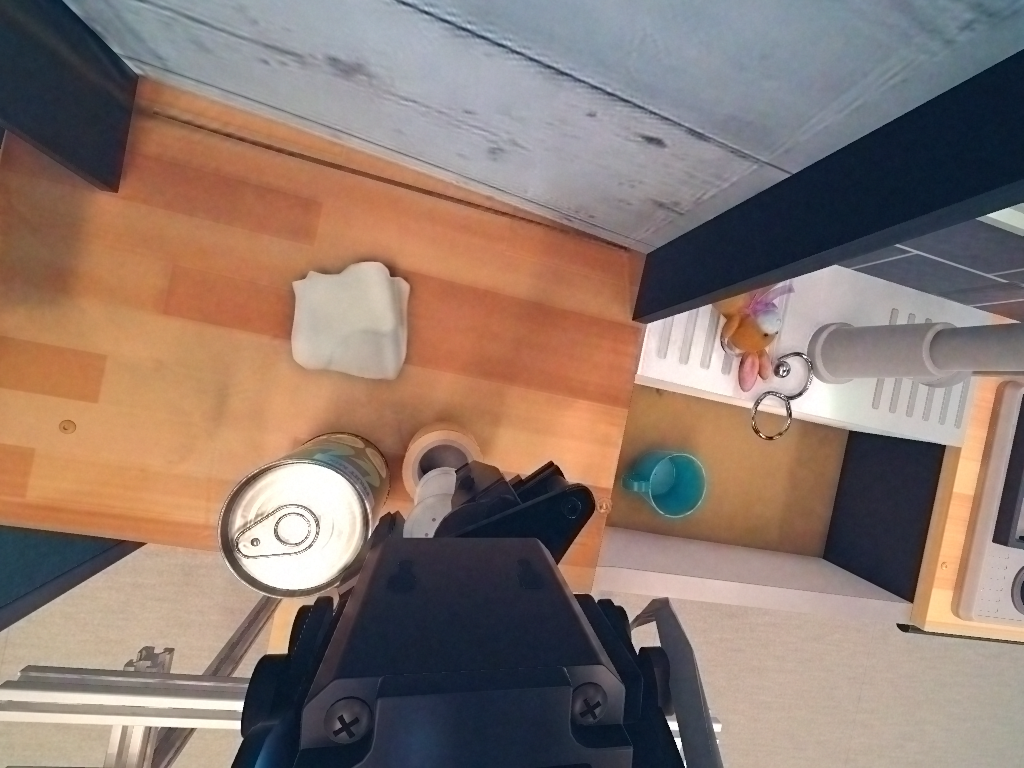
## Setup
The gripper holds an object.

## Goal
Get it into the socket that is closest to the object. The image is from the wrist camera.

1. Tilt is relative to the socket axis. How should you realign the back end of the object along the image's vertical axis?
Tilt it down
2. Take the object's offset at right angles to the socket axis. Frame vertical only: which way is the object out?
Toward the bottom
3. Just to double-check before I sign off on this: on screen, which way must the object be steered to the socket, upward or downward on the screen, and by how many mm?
Upward, 6 mm
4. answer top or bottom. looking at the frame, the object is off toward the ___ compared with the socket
bottom
